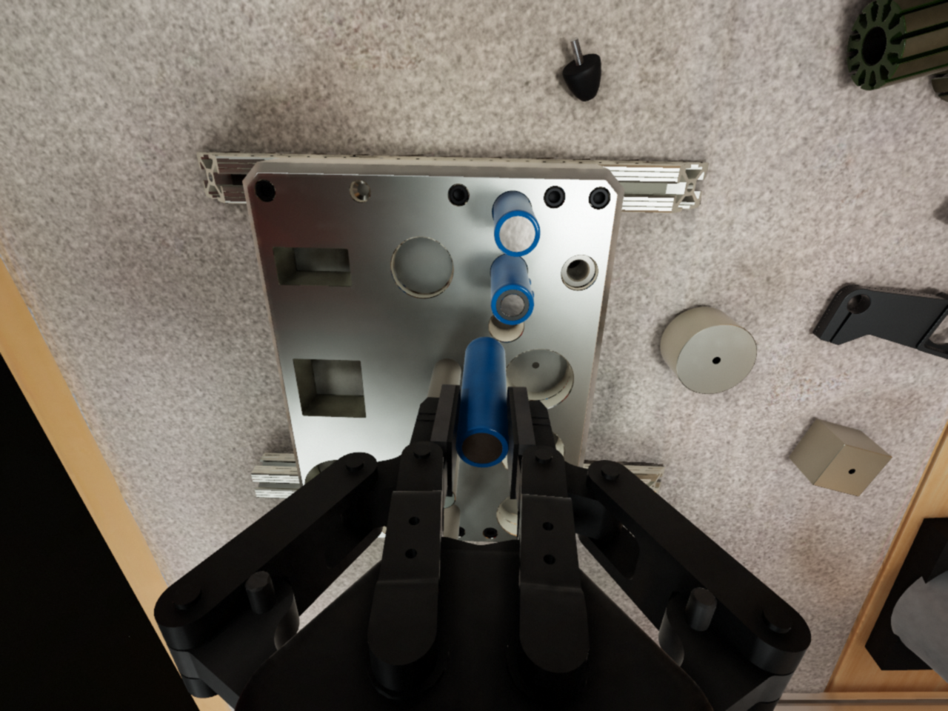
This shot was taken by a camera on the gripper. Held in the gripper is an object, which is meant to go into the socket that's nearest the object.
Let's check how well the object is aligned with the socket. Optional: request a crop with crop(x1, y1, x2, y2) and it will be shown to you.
crop(390, 240, 610, 460)
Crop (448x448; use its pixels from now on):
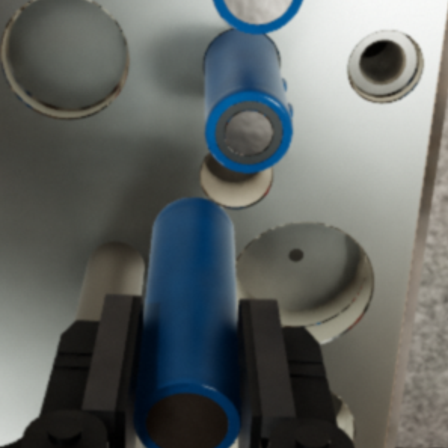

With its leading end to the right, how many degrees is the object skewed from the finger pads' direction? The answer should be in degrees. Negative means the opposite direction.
0

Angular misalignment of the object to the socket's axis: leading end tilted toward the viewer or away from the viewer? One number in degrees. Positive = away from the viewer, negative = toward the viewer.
-4

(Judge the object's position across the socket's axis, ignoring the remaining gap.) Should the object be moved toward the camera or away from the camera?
away from the camera

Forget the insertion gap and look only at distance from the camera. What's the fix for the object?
Move it away from the camera.
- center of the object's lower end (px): [193, 231]
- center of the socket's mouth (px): [236, 175]
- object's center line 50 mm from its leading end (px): [188, 373]
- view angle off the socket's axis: 23°
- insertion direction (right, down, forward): [0.03, -0.44, 0.90]
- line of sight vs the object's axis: 31°
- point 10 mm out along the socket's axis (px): [237, 191]
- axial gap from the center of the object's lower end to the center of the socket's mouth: 41 mm
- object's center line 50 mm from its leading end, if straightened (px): [191, 355]
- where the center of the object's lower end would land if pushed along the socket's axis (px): [194, 162]
